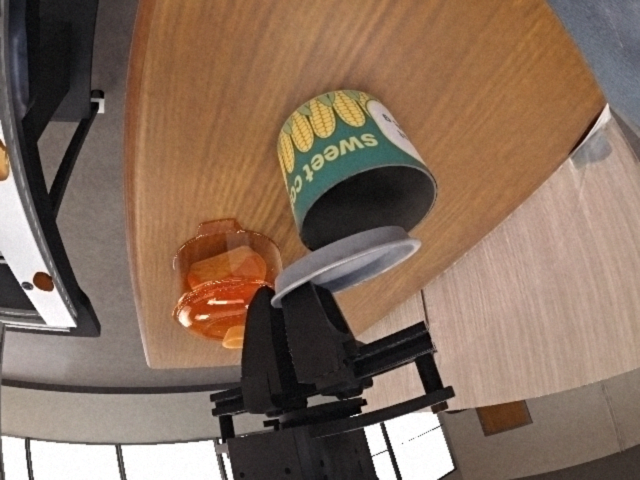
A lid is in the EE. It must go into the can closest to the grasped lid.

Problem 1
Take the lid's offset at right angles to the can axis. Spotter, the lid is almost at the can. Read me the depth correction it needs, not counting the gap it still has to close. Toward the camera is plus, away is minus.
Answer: +1.6 mm
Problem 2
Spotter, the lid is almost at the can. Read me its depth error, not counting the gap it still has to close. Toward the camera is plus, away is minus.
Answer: -1.6 mm
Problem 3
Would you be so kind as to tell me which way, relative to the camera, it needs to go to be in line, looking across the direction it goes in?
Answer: Toward the camera
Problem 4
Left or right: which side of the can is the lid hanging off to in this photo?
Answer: left
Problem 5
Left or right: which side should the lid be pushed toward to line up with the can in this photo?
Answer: right
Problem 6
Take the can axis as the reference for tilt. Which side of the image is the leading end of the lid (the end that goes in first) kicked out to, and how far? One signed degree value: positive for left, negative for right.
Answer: 3°
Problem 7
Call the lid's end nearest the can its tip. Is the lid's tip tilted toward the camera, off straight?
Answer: Yes.
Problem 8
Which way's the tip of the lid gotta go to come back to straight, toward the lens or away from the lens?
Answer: Away
